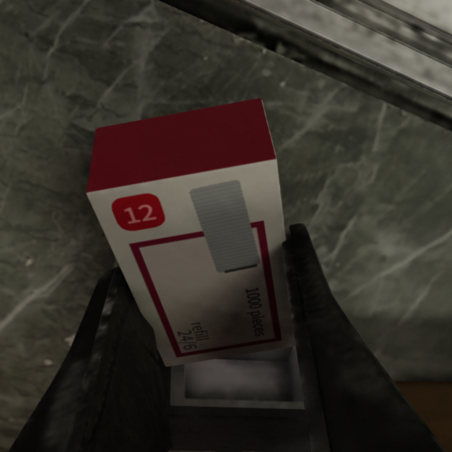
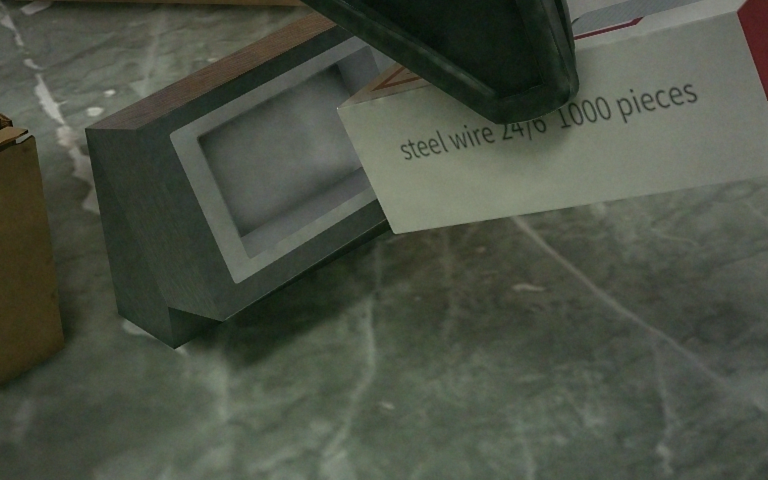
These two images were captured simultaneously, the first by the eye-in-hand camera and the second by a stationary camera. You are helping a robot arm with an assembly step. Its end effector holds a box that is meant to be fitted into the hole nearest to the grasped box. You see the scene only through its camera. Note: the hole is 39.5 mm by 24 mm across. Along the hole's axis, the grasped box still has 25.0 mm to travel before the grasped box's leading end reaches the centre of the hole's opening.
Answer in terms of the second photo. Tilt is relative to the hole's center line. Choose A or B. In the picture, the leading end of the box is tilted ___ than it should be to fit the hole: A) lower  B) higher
A
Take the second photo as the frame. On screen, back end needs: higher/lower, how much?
Lower, 11°
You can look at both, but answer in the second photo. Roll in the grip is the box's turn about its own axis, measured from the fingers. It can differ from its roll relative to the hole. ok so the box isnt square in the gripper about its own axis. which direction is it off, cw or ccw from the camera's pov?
ccw
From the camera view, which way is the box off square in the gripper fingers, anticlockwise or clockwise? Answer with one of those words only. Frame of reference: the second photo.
anticlockwise
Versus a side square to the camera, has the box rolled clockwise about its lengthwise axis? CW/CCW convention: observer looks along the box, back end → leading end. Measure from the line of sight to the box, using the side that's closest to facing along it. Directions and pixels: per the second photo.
no
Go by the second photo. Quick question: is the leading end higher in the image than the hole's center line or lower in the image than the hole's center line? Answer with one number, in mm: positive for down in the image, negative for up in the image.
-6
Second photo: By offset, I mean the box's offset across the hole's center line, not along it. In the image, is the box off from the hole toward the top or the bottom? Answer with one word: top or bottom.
top
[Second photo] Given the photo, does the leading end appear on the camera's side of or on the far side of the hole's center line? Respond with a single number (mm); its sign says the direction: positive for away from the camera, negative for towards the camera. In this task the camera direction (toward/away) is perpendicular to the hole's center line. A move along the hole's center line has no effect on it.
7
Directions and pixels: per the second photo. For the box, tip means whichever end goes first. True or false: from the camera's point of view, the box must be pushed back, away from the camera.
False
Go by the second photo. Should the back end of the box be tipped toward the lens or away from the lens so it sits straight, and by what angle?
Toward the lens, 14°
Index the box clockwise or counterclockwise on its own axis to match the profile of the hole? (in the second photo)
clockwise
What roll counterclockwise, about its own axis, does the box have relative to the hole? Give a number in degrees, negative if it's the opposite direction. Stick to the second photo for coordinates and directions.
2
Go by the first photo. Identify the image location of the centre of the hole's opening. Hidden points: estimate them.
[243, 367]
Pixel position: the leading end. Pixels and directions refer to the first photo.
[227, 323]
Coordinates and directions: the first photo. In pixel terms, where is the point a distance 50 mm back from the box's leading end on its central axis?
[195, 203]
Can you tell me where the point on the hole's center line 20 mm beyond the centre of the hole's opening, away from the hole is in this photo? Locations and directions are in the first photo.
[253, 330]
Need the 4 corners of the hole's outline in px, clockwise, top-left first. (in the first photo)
[184, 335], [295, 340], [306, 401], [184, 398]
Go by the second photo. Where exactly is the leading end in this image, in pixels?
[425, 120]
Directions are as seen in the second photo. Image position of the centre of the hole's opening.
[310, 149]
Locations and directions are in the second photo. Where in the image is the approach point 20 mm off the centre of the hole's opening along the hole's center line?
[372, 152]
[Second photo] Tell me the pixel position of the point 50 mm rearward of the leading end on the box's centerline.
[693, 60]
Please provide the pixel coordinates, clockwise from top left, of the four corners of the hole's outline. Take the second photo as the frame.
[195, 137], [368, 44], [413, 160], [249, 260]
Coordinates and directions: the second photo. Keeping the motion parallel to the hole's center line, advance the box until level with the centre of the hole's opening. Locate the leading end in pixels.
[344, 119]
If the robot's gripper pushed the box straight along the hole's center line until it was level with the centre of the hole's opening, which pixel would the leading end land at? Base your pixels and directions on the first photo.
[216, 370]
